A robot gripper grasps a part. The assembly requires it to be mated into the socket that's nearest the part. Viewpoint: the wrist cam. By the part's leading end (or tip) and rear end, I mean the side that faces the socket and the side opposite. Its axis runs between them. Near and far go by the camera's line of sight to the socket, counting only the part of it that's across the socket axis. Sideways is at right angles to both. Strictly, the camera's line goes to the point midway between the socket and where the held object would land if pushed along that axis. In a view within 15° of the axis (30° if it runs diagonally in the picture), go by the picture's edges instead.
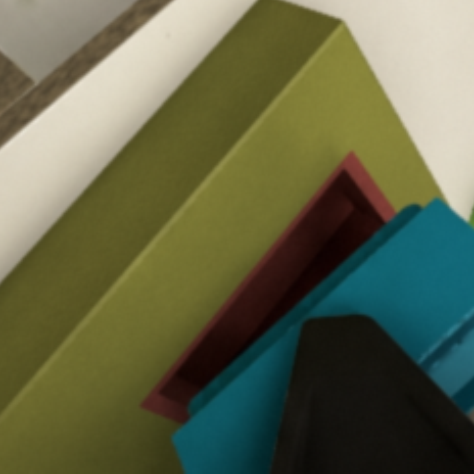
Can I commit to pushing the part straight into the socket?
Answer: No. Swing the part's rear end 12° up in the image, pivoting on its leading end. Move the part 2 mm down in the image and 16 mm farther from the camera. Then push it straight in.
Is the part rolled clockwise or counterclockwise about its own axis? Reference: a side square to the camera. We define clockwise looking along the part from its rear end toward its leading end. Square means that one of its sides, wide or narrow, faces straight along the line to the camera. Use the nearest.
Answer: counterclockwise
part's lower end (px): (327, 326)
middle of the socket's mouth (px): (287, 303)
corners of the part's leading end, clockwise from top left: (179, 408), (413, 196), (455, 256), (253, 438)
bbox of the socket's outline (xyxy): [157, 167, 392, 428]
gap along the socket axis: 23 mm
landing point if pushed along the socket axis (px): (260, 268)
